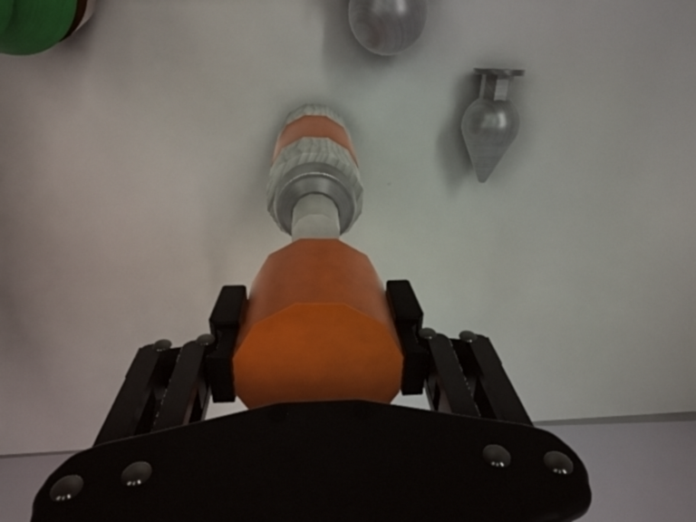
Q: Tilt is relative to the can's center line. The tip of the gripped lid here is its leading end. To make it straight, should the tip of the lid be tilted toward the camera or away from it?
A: The tip should be tilted 6° toward the camera.
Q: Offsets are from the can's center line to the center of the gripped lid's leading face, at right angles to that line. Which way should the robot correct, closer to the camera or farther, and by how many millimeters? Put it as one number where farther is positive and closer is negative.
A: -6.7 mm
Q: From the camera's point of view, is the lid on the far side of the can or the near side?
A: The far side
